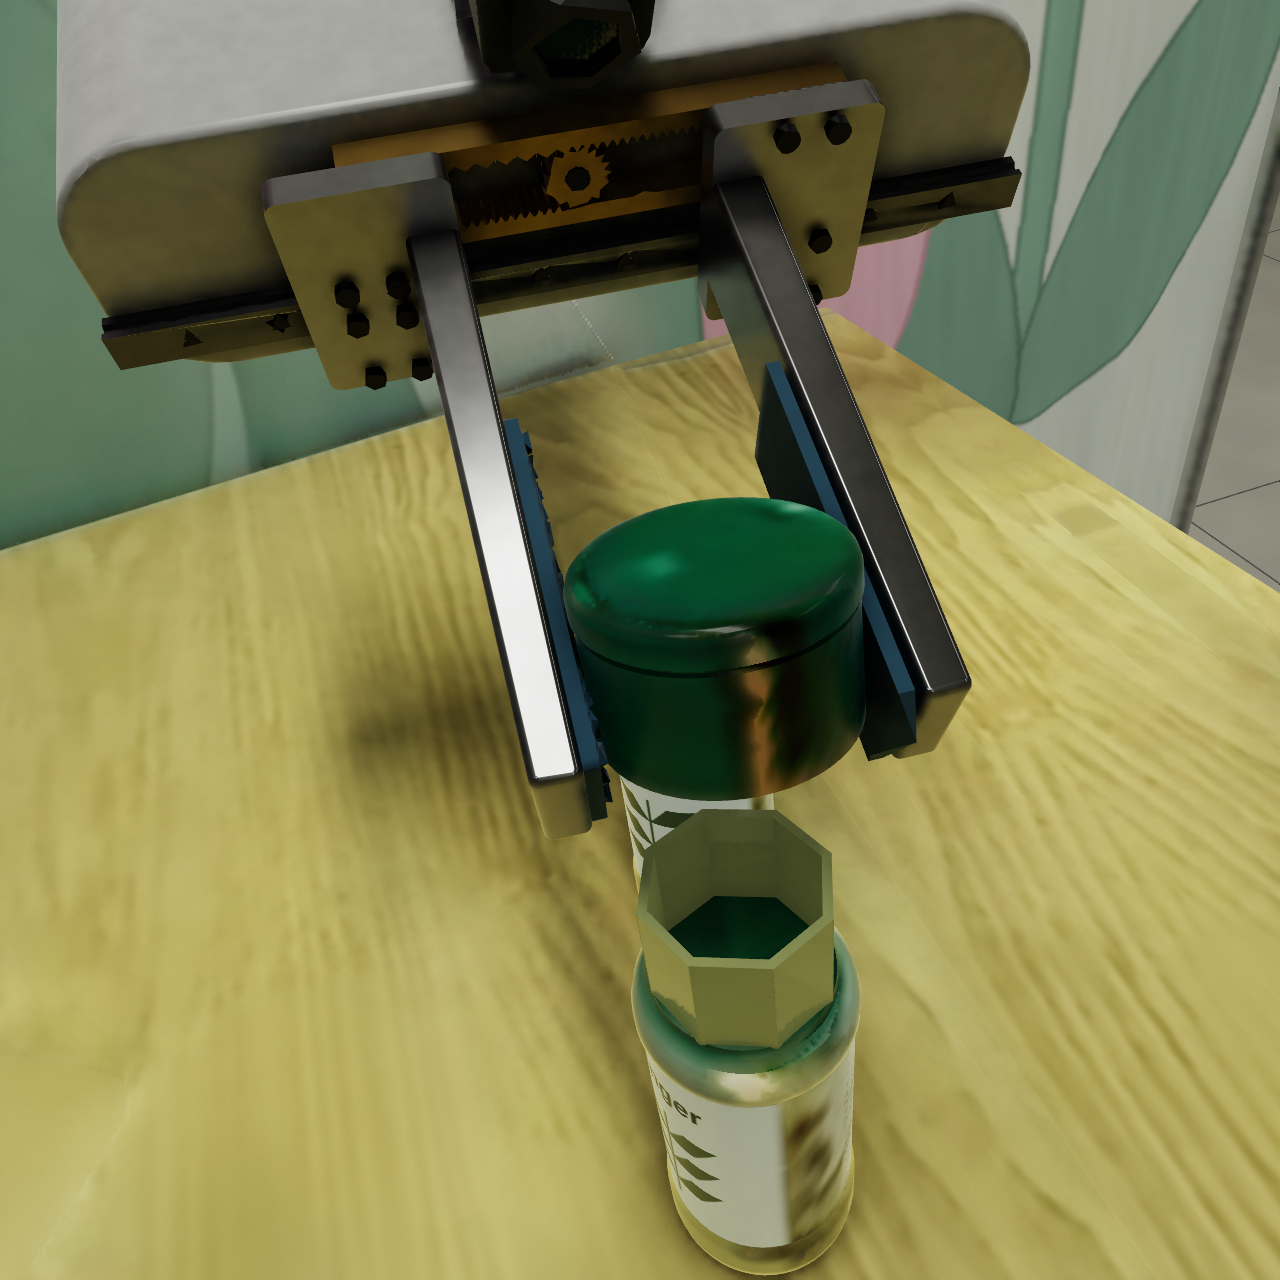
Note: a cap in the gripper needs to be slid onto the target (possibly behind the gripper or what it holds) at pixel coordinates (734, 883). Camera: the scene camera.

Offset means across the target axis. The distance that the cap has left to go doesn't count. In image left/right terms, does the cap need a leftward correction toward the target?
Yes

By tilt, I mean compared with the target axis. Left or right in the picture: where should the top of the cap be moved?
Right

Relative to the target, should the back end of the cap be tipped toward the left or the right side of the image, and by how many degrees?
Toward the right side, 2 degrees

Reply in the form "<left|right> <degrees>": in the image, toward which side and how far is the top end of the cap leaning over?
left 2

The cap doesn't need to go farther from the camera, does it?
No, it doesn't.

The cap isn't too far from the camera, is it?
Yes, it is.

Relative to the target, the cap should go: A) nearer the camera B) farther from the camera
A

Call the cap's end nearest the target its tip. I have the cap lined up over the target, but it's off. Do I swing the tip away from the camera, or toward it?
Away from the camera.

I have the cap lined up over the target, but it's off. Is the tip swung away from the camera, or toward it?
Toward the camera.

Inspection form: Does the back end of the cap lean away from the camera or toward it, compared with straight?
The back end leans 9° away from the camera.
